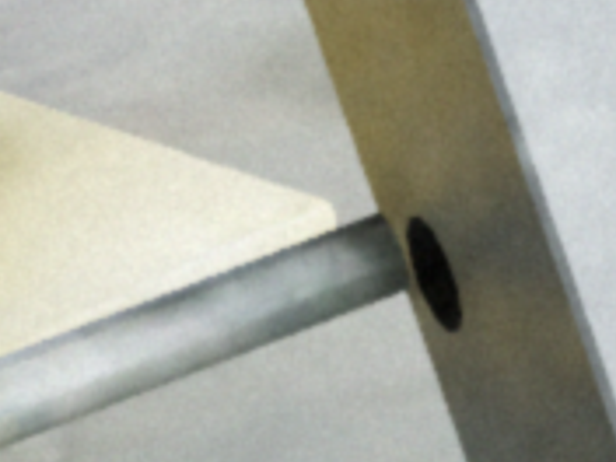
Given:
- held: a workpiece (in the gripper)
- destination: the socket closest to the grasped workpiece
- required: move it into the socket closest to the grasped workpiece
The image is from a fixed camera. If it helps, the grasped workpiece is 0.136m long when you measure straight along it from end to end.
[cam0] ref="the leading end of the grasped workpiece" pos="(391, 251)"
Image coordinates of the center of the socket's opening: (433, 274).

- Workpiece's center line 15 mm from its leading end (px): (188, 330)
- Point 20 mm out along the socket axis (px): (159, 377)
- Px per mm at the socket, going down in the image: 14.9
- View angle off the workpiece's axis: 74.7°
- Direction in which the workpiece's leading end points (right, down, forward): [0.91, -0.36, 0.21]
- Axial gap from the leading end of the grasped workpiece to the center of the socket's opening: 2 mm
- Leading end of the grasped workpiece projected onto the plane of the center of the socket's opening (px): (414, 243)
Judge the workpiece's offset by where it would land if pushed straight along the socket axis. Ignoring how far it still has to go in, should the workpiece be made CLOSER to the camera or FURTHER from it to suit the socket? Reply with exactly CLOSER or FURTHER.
CLOSER
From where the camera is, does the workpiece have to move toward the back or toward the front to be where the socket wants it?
front
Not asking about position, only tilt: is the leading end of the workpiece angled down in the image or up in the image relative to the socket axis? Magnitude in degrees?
0.8° up
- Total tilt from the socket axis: 1.1°
